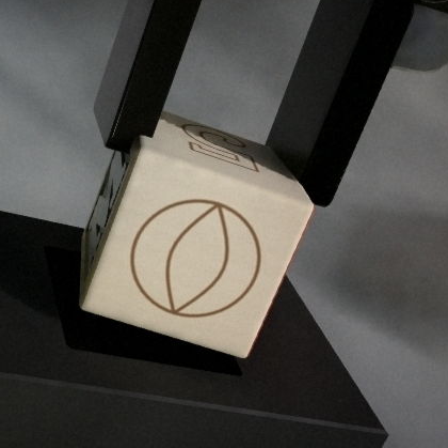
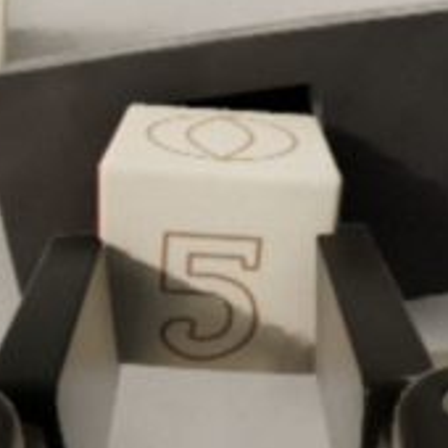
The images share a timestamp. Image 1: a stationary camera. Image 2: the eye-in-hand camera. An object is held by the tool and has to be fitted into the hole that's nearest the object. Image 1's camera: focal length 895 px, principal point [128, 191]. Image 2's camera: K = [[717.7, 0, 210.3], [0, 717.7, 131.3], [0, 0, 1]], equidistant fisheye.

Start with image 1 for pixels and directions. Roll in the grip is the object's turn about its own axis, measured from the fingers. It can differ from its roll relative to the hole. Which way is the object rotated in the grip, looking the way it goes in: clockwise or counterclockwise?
clockwise
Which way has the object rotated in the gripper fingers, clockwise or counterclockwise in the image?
Clockwise
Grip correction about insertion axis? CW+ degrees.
-6°
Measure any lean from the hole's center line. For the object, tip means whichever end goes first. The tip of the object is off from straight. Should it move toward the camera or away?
away
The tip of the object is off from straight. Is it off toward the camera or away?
toward
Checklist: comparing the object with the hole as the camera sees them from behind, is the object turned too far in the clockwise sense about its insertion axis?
Yes
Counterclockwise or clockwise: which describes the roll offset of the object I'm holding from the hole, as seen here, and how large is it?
Clockwise, 12°.
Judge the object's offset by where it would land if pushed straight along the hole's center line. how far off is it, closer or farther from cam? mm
farther, 1.1 mm
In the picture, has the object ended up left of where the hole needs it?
No
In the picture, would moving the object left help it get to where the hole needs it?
Yes
